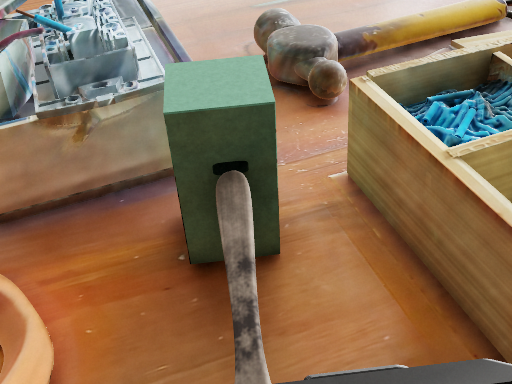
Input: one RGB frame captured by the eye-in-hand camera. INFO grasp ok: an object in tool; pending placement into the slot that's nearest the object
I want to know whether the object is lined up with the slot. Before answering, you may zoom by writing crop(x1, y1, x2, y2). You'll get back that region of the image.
crop(160, 140, 290, 270)
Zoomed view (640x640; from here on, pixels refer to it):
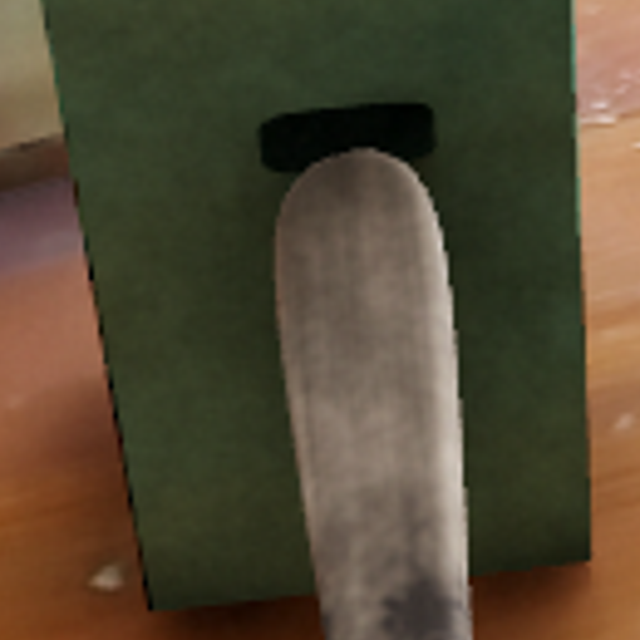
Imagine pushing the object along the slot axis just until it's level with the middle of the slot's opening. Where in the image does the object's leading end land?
(346, 138)
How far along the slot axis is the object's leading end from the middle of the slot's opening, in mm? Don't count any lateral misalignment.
4.1 mm
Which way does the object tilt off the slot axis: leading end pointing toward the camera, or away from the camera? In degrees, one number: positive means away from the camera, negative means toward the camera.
-8
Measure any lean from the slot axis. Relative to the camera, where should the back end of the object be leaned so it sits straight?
Toward the camera
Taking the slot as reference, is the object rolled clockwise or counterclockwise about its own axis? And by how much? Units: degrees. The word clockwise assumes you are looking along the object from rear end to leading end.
Counterclockwise, 10°
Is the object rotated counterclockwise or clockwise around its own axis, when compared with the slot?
Counterclockwise
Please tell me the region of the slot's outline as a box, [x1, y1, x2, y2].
[258, 101, 436, 173]
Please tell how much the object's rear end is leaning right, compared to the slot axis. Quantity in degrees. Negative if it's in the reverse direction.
-1
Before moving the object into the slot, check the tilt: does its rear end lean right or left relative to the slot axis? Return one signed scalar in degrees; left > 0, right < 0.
+1
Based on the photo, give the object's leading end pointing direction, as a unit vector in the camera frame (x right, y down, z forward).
[-0.10, -0.73, 0.68]
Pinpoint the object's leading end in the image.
(349, 167)
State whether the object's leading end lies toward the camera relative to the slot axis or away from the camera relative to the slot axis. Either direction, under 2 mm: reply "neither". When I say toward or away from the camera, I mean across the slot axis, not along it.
neither
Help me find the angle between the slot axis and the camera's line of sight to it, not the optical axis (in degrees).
36°
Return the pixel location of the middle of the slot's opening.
(347, 137)
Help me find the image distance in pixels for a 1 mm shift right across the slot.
11.8
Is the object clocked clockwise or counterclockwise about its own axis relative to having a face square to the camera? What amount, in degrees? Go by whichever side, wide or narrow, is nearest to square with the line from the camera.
Counterclockwise, 10°
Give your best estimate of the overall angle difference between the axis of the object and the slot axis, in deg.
8°
